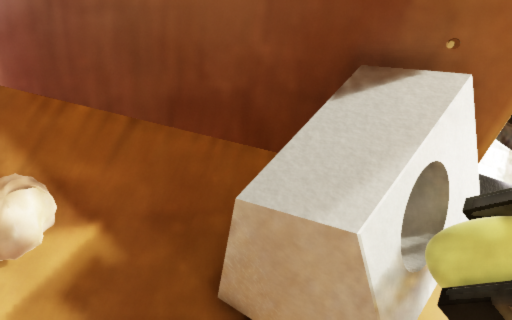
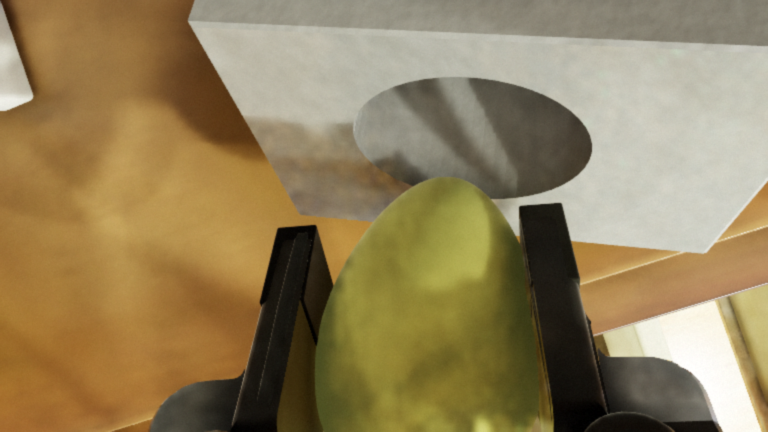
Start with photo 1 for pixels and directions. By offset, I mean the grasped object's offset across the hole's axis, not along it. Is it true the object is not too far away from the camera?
No
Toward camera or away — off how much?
7.1 mm away from the camera.
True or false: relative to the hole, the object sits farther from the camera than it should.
True
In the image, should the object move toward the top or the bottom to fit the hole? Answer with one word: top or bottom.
top
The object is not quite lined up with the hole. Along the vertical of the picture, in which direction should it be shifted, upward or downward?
Upward
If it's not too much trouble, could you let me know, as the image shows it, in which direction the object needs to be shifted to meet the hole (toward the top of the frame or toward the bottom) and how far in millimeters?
Toward the top of the frame, 10.7 mm
